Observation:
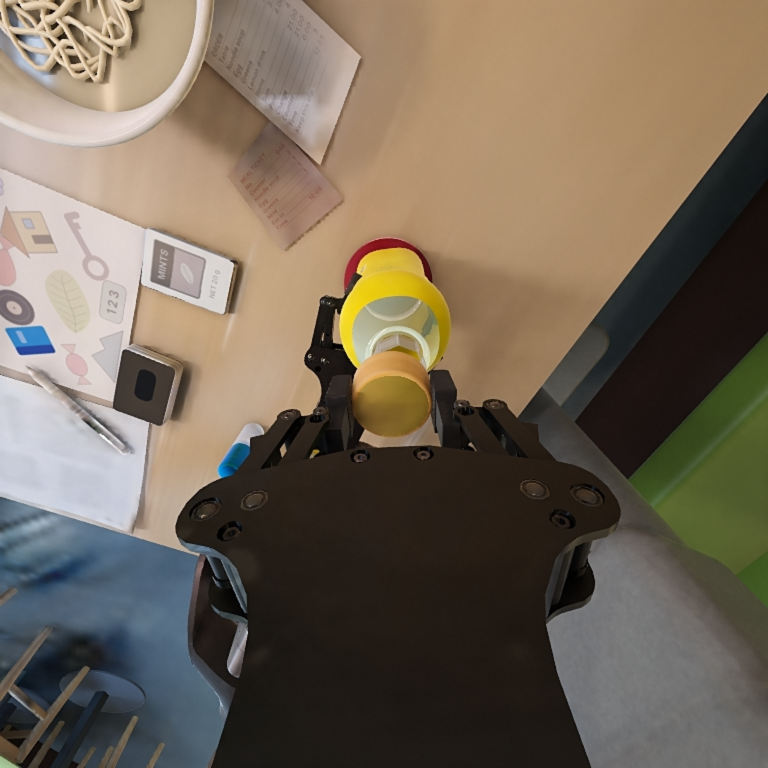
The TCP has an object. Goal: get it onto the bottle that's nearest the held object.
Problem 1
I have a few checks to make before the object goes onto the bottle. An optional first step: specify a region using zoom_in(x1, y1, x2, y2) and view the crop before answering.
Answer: zoom_in(320, 320, 450, 450)
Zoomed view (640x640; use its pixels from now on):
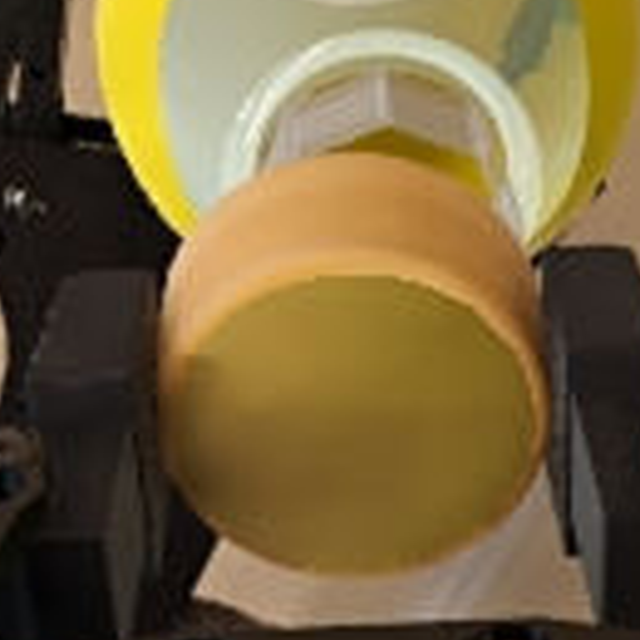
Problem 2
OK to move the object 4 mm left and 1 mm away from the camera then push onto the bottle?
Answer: Not yet. That move goes the wrong way. Tilt the object's back end 5° towards the camera, pivoting on its leading end. Move the object 4 mm right and 1 mm away from the camera. Then guide it straight on.
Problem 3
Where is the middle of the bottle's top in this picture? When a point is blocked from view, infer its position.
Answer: (387, 243)
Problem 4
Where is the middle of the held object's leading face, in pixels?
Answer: (351, 319)
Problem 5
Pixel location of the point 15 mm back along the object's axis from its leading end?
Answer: (353, 421)
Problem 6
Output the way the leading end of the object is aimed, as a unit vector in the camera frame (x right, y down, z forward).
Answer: [0.00, -0.52, 0.86]
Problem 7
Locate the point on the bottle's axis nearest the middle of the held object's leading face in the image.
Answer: (395, 324)
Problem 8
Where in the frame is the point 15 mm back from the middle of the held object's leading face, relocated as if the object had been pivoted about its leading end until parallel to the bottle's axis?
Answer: (355, 407)
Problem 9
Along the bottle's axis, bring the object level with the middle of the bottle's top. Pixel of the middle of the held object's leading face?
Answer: (347, 238)
